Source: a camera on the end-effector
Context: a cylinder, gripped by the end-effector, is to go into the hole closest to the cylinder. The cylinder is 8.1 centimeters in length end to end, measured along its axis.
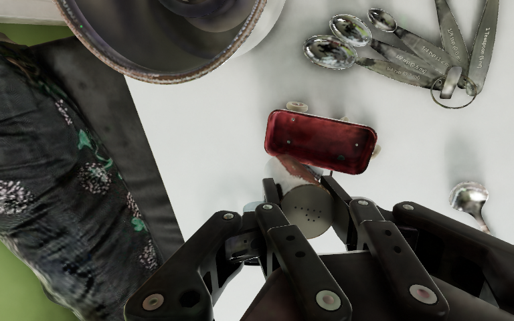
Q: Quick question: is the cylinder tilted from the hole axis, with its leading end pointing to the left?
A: Yes

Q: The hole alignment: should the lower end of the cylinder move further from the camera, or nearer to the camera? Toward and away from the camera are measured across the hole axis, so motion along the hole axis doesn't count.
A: Nearer

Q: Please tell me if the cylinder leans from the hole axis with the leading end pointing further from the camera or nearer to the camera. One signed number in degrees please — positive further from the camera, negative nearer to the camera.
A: +16
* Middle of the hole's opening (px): (316, 143)
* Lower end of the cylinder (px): (282, 172)
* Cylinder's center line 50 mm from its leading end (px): (295, 193)
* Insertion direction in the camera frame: [0.27, -0.41, 0.87]
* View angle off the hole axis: 21 deg

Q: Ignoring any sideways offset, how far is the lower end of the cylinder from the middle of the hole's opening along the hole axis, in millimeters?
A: Hard to tell from this far: probably 24 to 49 mm. A closer look would help.
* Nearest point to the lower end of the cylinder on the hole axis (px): (313, 159)
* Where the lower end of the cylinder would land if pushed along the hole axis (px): (289, 155)
